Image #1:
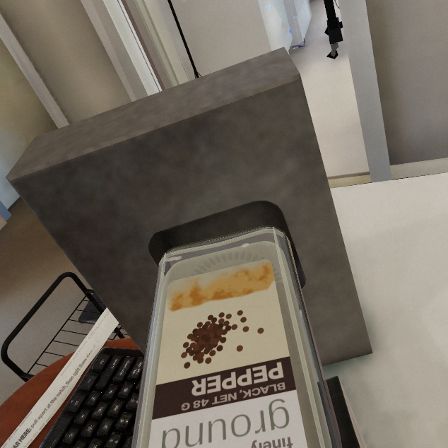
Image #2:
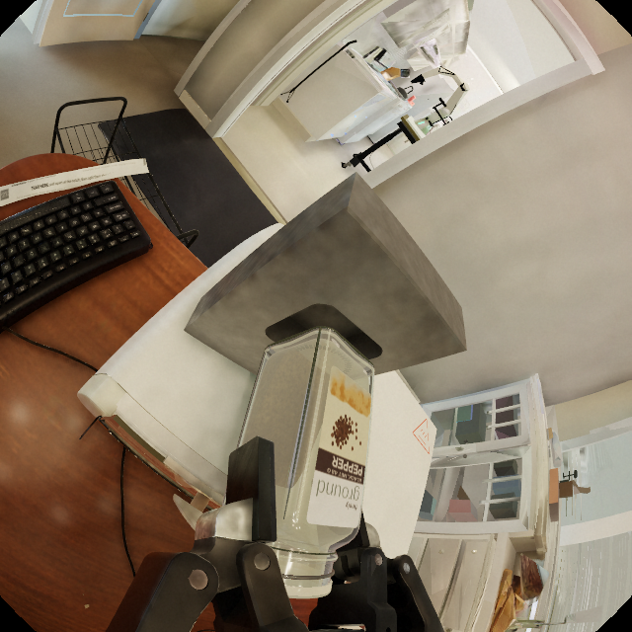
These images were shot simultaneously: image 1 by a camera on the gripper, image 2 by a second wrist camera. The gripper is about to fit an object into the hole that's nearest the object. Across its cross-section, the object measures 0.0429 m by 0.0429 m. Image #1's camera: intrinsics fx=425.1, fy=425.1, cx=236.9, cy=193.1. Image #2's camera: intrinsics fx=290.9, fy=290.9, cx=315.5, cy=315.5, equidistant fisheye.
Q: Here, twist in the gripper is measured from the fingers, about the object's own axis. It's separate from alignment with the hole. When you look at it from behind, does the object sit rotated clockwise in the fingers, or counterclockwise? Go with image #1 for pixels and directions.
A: clockwise
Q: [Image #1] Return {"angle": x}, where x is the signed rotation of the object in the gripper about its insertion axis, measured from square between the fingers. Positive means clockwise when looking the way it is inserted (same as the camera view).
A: {"angle": 7}
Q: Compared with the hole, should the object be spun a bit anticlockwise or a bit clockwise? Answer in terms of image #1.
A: anticlockwise
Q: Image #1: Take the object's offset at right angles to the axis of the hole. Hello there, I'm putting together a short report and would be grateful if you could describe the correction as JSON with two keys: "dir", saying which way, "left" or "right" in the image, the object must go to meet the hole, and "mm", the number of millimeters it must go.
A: {"dir": "left", "mm": 0.9}
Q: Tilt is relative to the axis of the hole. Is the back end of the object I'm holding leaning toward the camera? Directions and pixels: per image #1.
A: Yes.
